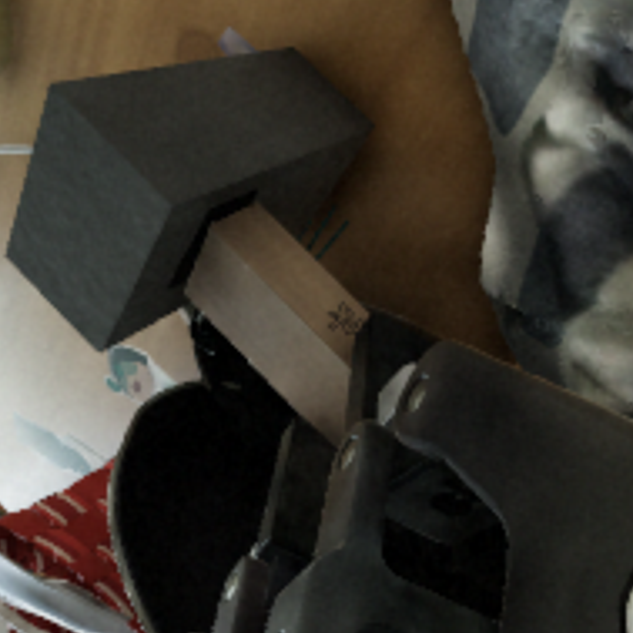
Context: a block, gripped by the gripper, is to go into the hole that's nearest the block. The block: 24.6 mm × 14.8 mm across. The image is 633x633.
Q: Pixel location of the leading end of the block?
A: (219, 248)

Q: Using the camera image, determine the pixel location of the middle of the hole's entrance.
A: (212, 240)

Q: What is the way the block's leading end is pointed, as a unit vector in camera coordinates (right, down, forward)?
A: [-0.70, -0.71, 0.11]

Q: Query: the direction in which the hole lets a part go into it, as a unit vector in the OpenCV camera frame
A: [-0.71, -0.71, 0.07]

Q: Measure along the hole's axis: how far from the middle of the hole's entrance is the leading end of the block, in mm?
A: 2.5 mm

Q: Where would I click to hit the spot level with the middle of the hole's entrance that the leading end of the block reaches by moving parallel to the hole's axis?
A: (211, 240)

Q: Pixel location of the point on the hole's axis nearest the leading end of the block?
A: (219, 247)

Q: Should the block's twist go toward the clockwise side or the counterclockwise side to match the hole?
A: clockwise

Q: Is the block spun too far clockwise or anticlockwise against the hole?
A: anticlockwise

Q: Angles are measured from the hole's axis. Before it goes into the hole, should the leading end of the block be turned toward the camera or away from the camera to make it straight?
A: toward

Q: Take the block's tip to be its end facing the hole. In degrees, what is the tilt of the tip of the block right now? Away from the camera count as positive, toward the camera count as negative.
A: +2.8°

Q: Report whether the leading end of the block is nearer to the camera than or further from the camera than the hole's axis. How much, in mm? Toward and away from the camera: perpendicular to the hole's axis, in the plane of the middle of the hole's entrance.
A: Hard to tell from this view: probably between 4.0 mm nearer and 7.0 mm further. I'd look again from closer, or from another side.

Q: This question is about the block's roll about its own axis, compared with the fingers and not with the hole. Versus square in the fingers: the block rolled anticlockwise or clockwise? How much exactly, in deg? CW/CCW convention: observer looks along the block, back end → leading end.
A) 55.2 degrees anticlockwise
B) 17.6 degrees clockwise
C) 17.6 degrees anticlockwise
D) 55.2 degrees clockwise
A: C

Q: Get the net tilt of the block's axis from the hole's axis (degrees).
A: 2.8
